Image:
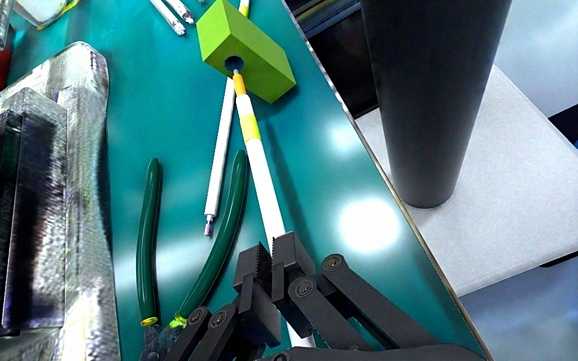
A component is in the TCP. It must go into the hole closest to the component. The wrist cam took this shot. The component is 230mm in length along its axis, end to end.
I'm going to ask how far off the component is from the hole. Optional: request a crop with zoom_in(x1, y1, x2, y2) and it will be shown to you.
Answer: zoom_in(190, 10, 290, 110)
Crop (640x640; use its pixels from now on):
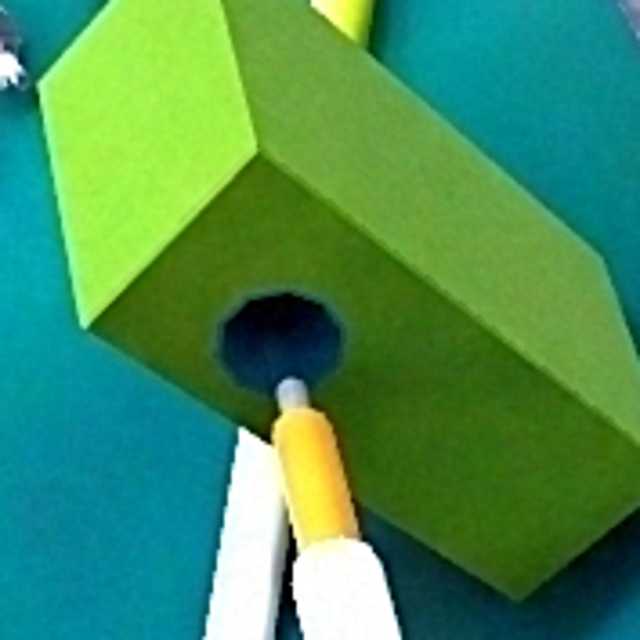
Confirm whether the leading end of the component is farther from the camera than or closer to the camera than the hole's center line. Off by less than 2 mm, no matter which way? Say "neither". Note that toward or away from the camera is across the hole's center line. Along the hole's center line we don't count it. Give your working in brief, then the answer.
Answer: Leading end at (290, 388), hole at (281, 343)
Gap along the axis ≈ 1.5 mm
Pushed straight in, it lands at (288, 377)
Its miss has a component of 34.2 px farther from the camera
Scale that way ≈ 8.89 px/mm
Offset = 34.2 / 8.89 = 3.8 mm
=> farther
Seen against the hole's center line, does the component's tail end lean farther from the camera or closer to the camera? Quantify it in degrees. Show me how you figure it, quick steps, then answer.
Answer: Leading end at (290, 388)
20 mm back along its center line: (326, 532)
If it were straight, that would be at (329, 548)
The difference has a component of 16.2 px closer to the camera
At about 8.41 px/mm, that's 16.2 / 8.41 = 1.9 mm
Its tail end leans asin(1.9 / 20) = 5° that way, so its leading end points farther from the camera
=> closer, 5 degrees
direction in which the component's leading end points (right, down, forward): [-0.24, -0.81, 0.54]
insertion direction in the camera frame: [-0.25, -0.85, 0.46]
